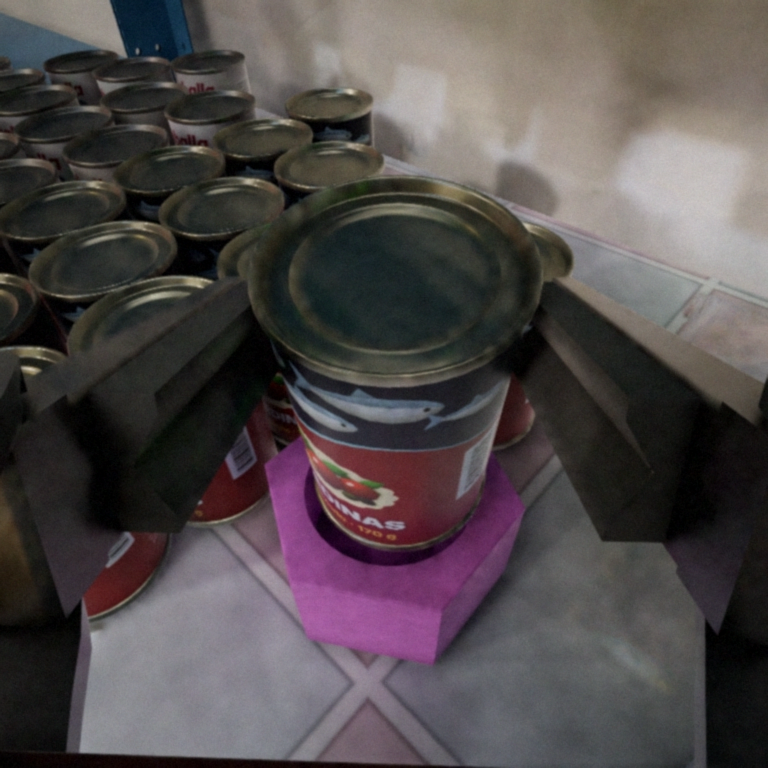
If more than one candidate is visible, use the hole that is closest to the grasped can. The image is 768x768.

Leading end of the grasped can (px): (399, 468)
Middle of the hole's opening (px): (389, 484)
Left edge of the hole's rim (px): (304, 484)
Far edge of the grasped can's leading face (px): (398, 397)
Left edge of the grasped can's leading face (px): (314, 468)
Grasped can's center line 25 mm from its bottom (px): (398, 428)
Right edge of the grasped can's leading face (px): (484, 467)
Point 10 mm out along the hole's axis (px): (389, 466)
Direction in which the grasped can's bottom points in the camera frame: [0.03, 0.58, 0.82]
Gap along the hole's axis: 9.4 mm
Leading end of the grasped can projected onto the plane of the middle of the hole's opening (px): (398, 484)
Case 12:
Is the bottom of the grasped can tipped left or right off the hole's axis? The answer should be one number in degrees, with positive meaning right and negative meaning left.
1
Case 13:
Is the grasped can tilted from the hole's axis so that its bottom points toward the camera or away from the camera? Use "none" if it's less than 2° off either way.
Away
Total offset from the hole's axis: 3.0 mm
